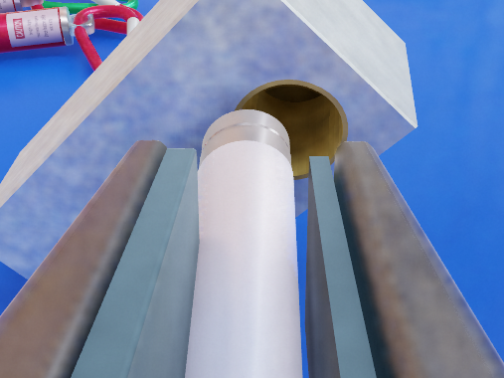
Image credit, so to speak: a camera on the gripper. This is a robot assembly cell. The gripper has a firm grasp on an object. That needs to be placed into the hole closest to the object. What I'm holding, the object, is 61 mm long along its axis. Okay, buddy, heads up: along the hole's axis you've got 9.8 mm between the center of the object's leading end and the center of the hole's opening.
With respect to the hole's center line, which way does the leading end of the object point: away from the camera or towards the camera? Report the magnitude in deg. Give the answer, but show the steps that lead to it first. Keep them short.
Leading end at (246, 140)
30 mm back along its center line: (234, 302)
If it were straight, that would be at (217, 291)
The difference has a component of 9.6 px away from the camera
At about 6.7 px/mm, that's 9.6 / 6.7 = 1.4 mm
Its tail end leans asin(1.4 / 30) = 3° that way, so its leading end points towards the camera
Answer: towards, 3°

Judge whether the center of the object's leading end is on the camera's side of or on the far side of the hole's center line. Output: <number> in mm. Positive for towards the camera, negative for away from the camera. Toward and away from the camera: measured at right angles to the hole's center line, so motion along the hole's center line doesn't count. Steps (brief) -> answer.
Leading end at (246, 140), hole at (288, 132)
Gap along the axis ≈ 9.8 mm
Pushed straight in, it lands at (253, 104)
Its miss has a component of 22.0 px towards the camera
Scale that way ≈ 5.75 px/mm
Offset = 22.0 / 5.75 = 3.8 mm
Answer: 3.8

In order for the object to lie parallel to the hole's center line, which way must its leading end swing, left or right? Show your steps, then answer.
Leading end at (246, 140)
30 mm back along its center line: (234, 302)
If it were straight, that would be at (217, 291)
The difference has a component of 18.4 px right
At about 9.35 px/mm, that's 18.4 / 9.35 = 2.0 mm
Its tail end leans asin(2.0 / 30) = 4° that way, so its leading end points left
Answer: right
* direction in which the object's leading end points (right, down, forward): [0.05, -0.64, 0.77]
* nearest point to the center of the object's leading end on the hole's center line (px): (284, 168)
